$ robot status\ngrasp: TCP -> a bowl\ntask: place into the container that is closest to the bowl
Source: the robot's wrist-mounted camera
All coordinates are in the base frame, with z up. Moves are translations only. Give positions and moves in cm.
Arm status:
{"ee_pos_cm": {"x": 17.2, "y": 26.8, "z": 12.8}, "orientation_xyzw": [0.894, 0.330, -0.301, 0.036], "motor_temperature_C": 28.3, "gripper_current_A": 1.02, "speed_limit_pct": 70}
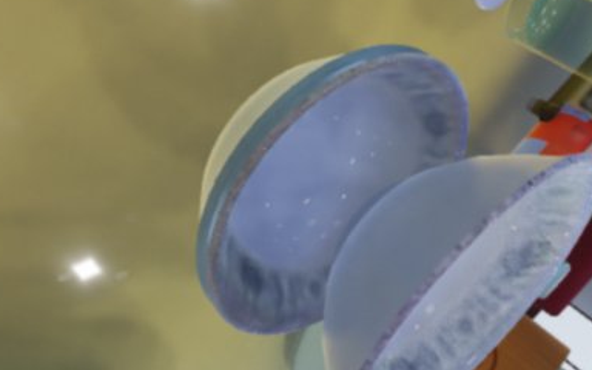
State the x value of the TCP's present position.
17.2 cm

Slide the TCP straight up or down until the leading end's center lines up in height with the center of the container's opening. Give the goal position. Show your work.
Now at {"x": 17.2, "y": 26.8, "z": 12.8}
Move by {"x": 0.0, "y": 0.0, "z": -0.6}
x: 17.2 + 0.0 = 17.2
y: 26.8 + 0.0 = 26.8
z: 12.8 - 0.6 = 12.2
Final answer: {"x": 17.2, "y": 26.8, "z": 12.2}
